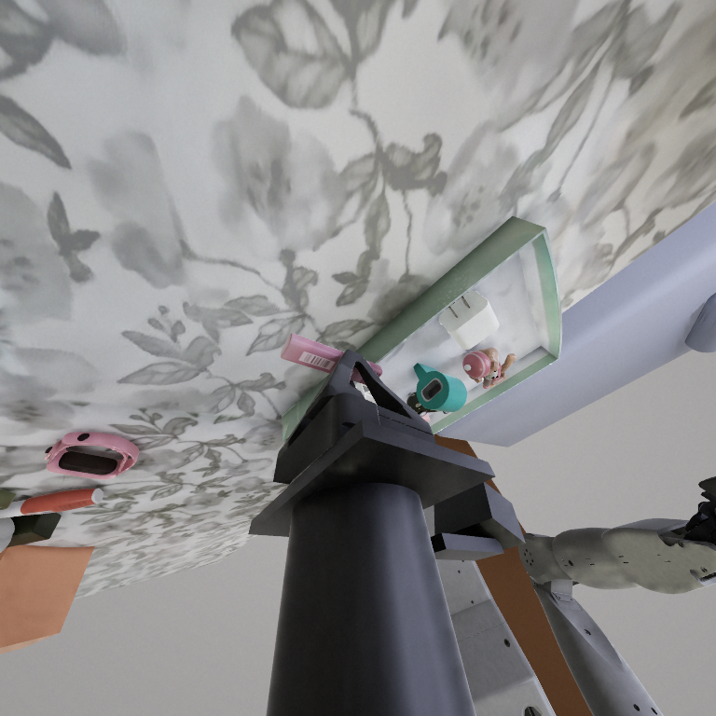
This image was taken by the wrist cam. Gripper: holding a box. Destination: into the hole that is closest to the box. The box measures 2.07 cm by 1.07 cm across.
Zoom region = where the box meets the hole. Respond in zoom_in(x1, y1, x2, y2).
zoom_in(250, 250, 480, 480)
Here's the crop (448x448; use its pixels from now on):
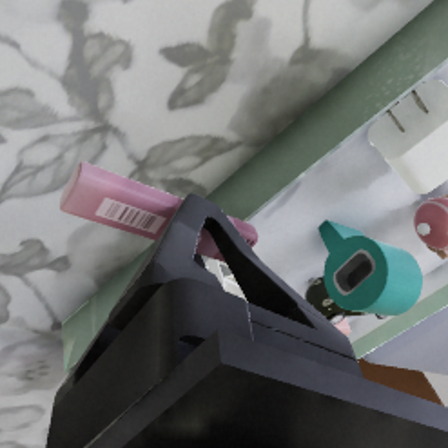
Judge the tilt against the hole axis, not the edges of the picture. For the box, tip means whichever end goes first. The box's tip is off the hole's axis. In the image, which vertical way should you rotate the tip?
Up
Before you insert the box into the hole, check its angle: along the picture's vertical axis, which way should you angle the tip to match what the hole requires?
Up
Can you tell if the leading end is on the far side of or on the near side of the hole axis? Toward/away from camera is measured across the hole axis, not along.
near side
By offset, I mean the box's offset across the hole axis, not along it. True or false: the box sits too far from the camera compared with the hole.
False
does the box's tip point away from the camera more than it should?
no
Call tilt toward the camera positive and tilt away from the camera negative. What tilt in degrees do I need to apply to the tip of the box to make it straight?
-5°
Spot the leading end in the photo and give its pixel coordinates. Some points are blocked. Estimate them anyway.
[246, 246]
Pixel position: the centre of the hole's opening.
[353, 272]
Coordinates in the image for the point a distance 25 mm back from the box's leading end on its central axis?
[199, 230]
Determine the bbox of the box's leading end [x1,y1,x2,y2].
[232, 227, 260, 264]
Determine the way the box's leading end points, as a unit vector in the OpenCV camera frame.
[0.81, 0.31, 0.49]
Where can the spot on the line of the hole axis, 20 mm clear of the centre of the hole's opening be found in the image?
[330, 266]
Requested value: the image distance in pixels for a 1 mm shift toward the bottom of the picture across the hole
1.8
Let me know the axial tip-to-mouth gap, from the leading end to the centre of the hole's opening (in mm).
82
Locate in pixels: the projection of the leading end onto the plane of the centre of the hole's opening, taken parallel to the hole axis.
[357, 273]
